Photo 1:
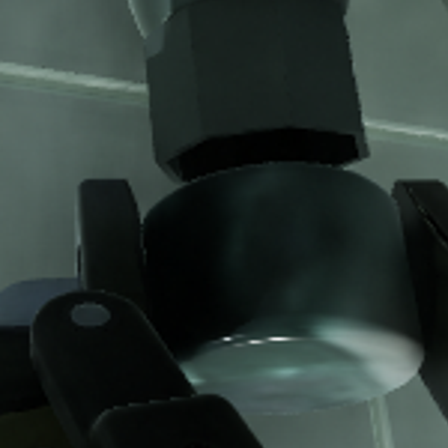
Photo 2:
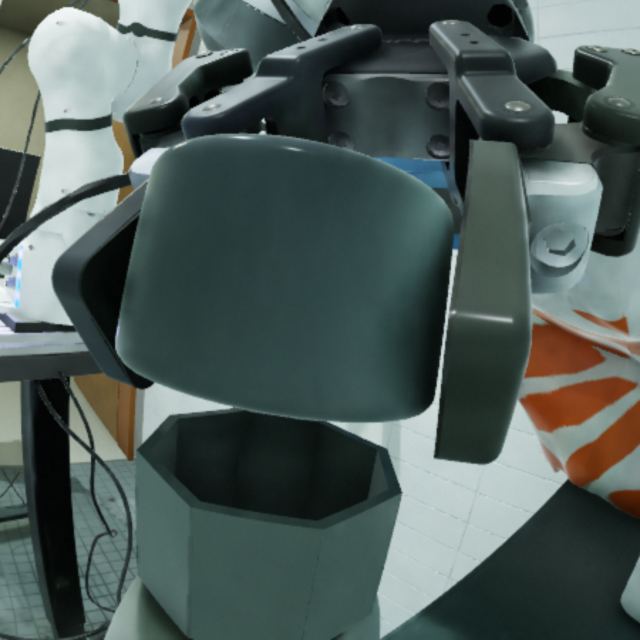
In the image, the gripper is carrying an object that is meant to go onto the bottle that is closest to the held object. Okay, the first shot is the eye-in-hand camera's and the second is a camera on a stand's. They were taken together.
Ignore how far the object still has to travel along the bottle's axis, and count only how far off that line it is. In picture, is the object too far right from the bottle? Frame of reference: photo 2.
No

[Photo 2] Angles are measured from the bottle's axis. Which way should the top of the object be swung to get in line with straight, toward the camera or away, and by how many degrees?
Toward the camera, 10°

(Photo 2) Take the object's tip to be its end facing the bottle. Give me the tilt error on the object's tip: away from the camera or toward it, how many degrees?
Toward the camera, 10°
